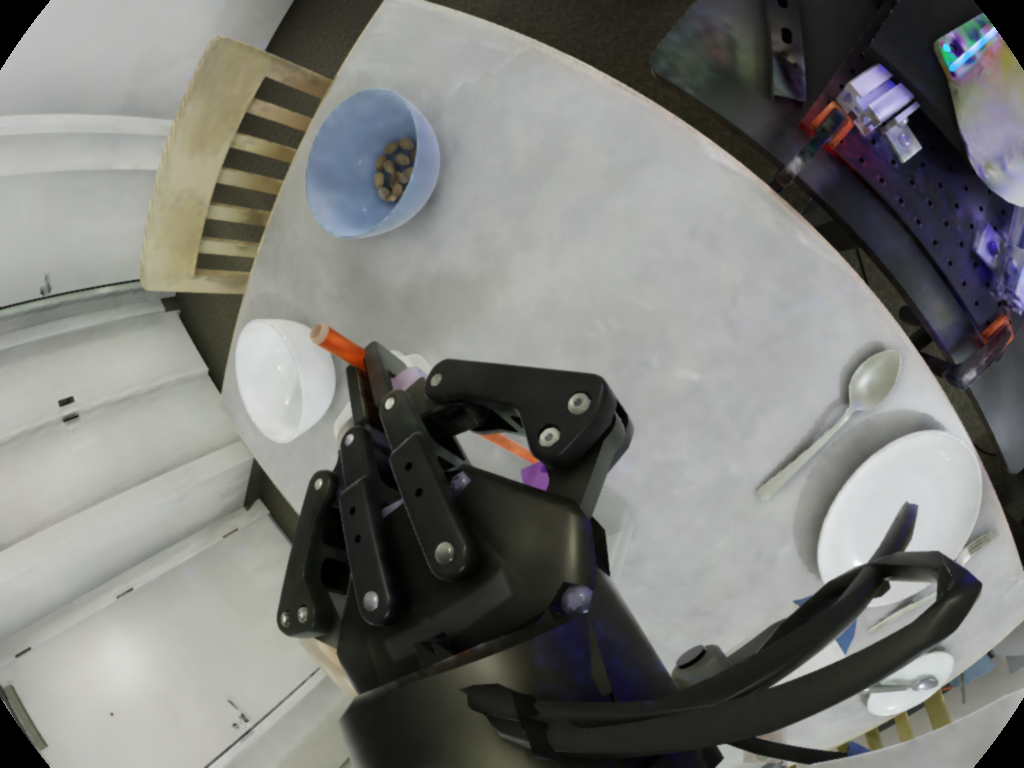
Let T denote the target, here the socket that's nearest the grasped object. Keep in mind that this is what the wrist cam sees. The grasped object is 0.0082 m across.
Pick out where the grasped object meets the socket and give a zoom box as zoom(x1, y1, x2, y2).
zoom(480, 420, 580, 520)
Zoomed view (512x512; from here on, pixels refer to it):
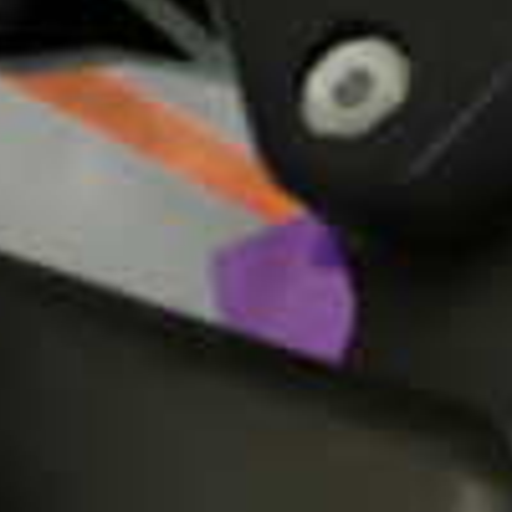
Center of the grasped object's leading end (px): (278, 200)
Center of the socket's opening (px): (335, 246)
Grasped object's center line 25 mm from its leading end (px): (221, 168)
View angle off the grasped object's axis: 23°
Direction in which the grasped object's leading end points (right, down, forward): [0.39, 0.35, 0.85]
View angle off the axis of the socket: 37°
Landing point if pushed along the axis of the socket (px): (313, 220)
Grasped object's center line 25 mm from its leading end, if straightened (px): (188, 147)
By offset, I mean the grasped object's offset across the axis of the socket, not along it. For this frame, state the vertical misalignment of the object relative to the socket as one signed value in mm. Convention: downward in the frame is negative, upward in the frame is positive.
+2 mm
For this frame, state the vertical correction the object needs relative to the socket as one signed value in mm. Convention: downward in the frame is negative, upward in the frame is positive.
-2 mm
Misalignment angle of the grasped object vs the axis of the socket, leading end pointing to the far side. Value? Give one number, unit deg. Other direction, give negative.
16
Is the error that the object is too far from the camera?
Yes
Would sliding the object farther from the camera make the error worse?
Yes
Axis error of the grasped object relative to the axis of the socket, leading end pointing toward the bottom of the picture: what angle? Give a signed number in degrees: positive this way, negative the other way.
-1
